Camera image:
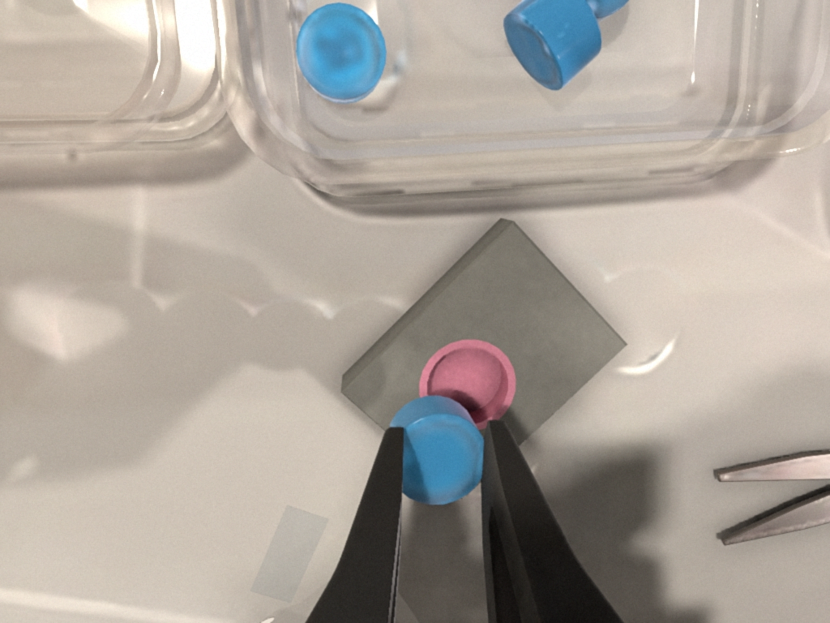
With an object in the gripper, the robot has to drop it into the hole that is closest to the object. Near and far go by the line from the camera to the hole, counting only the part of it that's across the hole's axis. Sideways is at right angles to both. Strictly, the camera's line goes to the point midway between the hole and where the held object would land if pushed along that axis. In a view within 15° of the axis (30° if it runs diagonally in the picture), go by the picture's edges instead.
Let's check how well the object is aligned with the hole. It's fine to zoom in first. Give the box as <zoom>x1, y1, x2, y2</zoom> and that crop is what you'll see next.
<zoom>320, 240, 640, 560</zoom>
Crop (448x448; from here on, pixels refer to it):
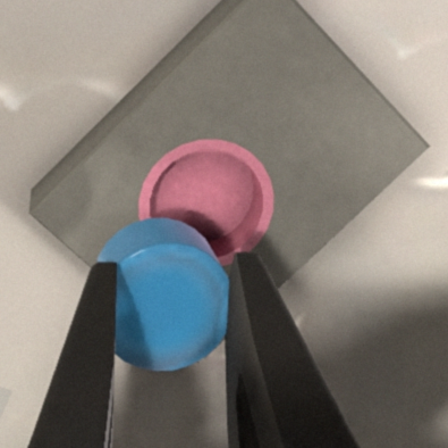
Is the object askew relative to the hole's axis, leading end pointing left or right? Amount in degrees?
1° left
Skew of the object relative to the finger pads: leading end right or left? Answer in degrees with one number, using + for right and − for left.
-6
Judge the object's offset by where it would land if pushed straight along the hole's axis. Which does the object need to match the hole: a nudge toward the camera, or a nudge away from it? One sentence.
It needs a nudge toward the camera.
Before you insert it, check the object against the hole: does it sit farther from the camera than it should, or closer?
Farther
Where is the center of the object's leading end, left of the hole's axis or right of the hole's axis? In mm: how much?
12 mm left
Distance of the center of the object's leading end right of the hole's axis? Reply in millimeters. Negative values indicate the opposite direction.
-12
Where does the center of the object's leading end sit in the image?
(155, 274)
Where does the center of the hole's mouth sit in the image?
(206, 205)
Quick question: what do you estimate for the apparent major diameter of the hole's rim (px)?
116
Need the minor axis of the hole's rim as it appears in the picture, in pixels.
107
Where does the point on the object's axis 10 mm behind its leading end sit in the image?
(164, 304)
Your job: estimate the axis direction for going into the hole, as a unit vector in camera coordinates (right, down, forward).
[-0.10, -0.22, 0.97]
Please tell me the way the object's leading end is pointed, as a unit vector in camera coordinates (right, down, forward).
[-0.11, -0.21, 0.97]
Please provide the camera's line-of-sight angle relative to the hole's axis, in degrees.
23
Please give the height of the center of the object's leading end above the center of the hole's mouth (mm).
15
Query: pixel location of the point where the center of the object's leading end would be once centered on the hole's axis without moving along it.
(225, 240)
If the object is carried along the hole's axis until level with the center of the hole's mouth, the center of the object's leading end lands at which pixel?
(144, 236)
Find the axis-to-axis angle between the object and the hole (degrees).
1
